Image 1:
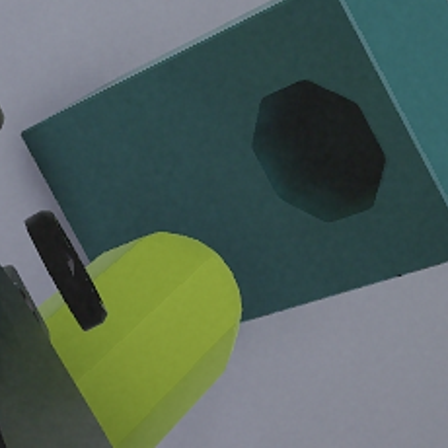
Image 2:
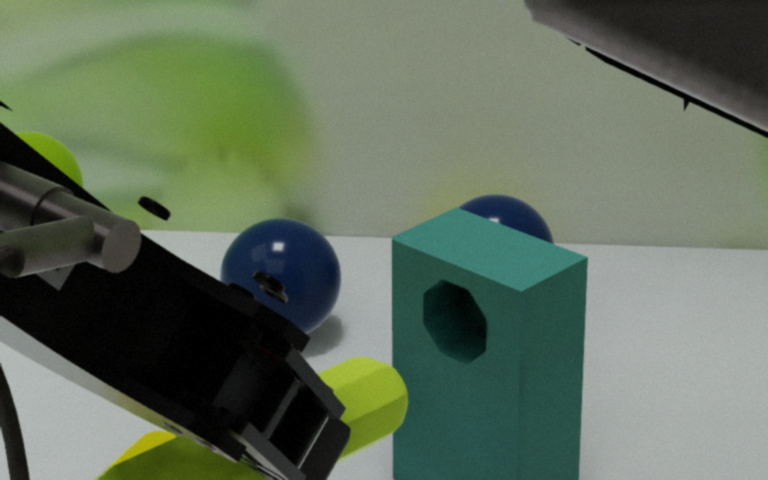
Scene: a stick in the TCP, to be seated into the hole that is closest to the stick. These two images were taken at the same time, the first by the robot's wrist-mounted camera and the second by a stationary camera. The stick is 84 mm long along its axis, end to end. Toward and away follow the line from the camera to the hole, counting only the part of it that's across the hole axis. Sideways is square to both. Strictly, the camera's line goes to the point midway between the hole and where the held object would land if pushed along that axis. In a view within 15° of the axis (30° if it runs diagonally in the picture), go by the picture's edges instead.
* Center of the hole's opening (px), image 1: (316, 152)
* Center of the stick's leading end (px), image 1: (191, 285)
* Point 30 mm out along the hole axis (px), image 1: (191, 250)
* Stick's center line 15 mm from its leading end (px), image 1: (124, 348)
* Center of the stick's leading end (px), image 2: (385, 390)
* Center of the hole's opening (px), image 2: (454, 322)
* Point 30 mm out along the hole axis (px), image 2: (364, 368)
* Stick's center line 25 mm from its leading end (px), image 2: (308, 427)
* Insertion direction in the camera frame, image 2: [0.69, -0.32, 0.65]
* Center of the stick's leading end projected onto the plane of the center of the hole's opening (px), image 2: (469, 346)
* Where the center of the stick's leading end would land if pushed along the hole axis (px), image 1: (306, 191)
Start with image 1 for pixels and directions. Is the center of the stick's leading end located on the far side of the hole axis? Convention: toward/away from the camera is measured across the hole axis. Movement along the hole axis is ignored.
Yes
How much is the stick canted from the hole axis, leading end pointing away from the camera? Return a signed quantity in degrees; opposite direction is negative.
+3
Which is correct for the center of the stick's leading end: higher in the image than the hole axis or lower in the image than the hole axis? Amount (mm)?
3 mm lower
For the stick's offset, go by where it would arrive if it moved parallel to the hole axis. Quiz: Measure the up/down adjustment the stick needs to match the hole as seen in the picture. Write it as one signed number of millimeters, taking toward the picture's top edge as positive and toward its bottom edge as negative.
+3 mm
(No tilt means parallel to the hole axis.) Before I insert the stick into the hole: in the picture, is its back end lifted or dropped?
Dropped
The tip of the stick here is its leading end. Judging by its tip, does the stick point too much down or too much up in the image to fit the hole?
up
